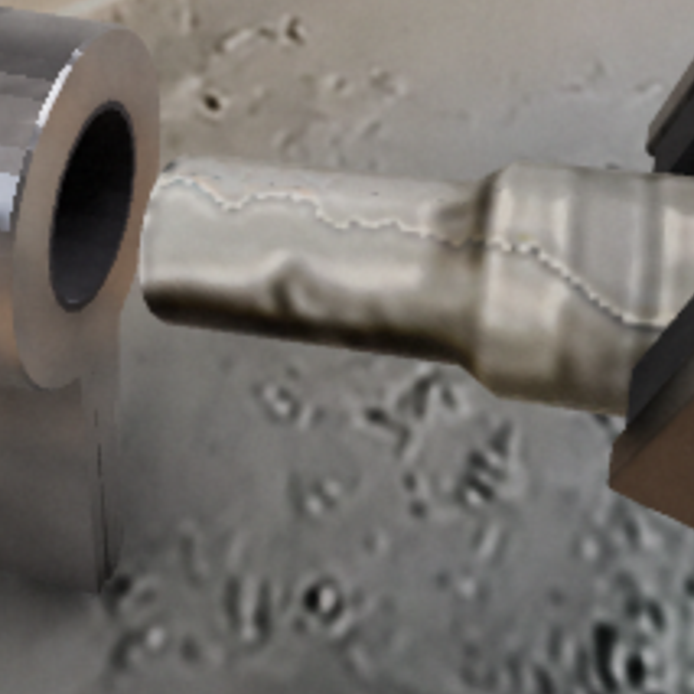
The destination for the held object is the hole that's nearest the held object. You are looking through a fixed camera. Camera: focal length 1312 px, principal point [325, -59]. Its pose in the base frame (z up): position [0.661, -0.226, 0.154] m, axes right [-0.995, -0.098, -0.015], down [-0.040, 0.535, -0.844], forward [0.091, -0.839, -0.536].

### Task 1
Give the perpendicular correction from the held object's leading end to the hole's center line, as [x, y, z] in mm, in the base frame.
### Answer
[0.0, -0.3, 2.3]
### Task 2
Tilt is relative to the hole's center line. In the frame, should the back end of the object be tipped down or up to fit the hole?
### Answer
down
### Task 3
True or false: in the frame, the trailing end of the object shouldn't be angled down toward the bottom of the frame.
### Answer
False
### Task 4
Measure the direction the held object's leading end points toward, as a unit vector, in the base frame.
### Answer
[0.98, -0.17, -0.10]
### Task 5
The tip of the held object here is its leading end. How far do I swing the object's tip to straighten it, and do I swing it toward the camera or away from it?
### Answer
5°, toward the camera
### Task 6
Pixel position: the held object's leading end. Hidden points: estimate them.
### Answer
[173, 236]
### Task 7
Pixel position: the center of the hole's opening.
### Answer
[95, 204]
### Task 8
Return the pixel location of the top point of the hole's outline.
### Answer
[116, 108]
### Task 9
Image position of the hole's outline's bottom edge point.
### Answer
[74, 304]
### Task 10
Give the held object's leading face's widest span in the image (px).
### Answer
171 px
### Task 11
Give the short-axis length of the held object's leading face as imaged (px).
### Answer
63 px
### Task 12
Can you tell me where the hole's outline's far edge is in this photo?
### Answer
[127, 211]
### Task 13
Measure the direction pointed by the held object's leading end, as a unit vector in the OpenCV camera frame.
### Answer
[-0.96, -0.05, 0.29]
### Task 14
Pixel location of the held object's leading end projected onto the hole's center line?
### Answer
[172, 218]
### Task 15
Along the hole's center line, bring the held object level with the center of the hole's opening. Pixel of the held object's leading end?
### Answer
[96, 222]
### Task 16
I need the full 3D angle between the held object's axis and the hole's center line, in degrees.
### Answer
6°
